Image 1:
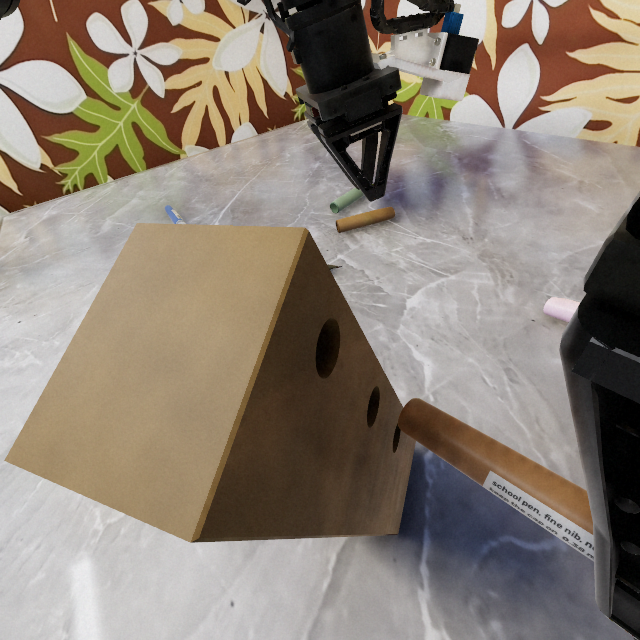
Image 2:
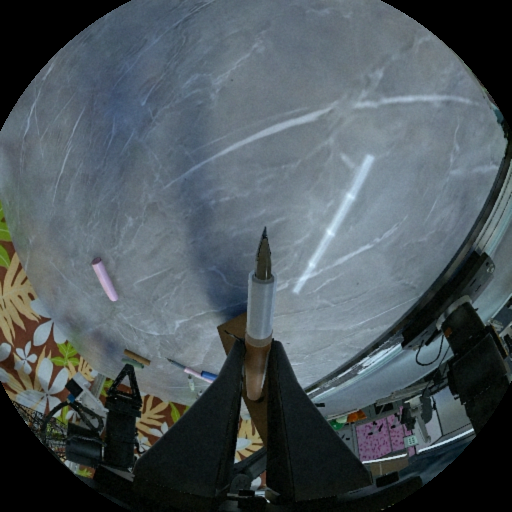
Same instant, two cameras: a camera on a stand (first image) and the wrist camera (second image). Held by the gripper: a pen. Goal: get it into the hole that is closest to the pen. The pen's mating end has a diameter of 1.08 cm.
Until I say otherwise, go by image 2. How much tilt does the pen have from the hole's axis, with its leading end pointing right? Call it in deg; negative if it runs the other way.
-20
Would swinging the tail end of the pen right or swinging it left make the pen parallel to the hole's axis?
Left
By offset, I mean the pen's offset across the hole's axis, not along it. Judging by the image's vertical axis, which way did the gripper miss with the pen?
Down
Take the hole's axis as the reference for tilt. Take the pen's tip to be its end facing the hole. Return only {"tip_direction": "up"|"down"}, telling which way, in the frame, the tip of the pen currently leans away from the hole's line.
{"tip_direction": "down"}
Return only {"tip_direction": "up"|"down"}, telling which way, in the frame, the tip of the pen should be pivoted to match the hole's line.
{"tip_direction": "up"}
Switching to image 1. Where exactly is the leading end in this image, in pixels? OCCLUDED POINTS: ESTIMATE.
(404, 410)
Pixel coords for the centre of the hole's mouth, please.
(373, 406)
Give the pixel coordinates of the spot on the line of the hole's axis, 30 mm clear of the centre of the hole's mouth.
(491, 431)
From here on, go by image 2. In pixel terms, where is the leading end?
(253, 395)
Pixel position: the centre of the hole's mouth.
(257, 396)
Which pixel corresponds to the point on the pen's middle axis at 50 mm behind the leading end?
(256, 364)
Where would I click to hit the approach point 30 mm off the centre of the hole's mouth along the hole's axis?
(243, 386)
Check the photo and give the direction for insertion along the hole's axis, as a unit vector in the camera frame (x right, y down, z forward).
[0.30, 0.78, 0.54]
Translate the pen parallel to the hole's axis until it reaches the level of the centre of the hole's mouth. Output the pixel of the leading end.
(257, 397)
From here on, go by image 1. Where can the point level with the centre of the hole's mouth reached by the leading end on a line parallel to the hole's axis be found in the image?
(373, 404)
